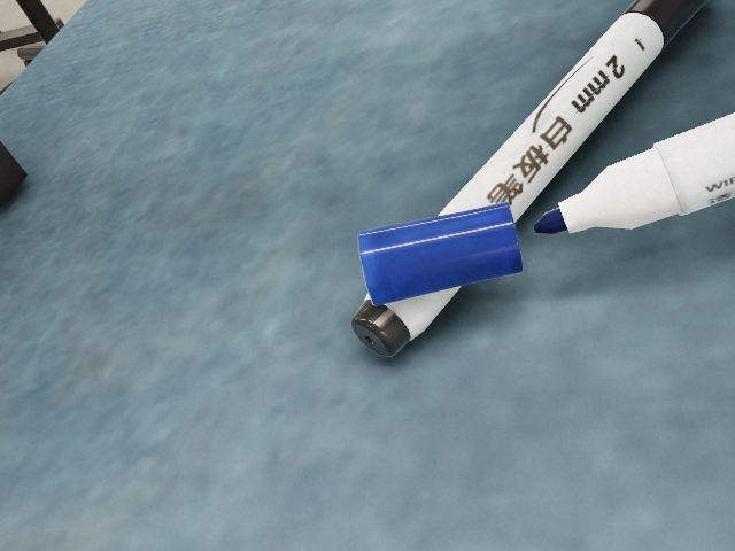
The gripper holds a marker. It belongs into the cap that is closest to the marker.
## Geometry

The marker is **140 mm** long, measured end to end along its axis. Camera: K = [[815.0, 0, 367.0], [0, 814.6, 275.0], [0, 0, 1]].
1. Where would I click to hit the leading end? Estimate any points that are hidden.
(534, 229)
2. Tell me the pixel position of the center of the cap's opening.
(515, 237)
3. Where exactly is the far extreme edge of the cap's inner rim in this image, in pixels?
(513, 237)
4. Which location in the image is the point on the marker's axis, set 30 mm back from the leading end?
(687, 172)
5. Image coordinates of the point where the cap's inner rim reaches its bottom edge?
(521, 269)
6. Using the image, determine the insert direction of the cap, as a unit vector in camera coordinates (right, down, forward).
[-0.97, 0.21, 0.12]
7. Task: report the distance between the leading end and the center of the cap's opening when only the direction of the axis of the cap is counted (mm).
4.0 mm
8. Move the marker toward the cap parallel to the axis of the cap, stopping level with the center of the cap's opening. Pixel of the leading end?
(514, 233)
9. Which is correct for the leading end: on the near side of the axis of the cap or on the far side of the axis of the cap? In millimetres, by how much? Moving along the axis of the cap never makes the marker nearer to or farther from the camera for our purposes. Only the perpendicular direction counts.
Can't tell exactly from this view: probably between 12.0 mm to the near side and 3.0 mm to the far side. I'd look again from closer, or from another side.
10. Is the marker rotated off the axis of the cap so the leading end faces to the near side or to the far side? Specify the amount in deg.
far side, 9.1°
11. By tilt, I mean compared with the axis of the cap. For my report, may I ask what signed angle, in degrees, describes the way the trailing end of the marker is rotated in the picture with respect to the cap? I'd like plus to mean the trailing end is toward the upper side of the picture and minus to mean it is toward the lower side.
+8.4°
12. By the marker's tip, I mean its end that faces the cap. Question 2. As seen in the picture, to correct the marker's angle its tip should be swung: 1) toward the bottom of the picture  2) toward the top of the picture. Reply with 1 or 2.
2
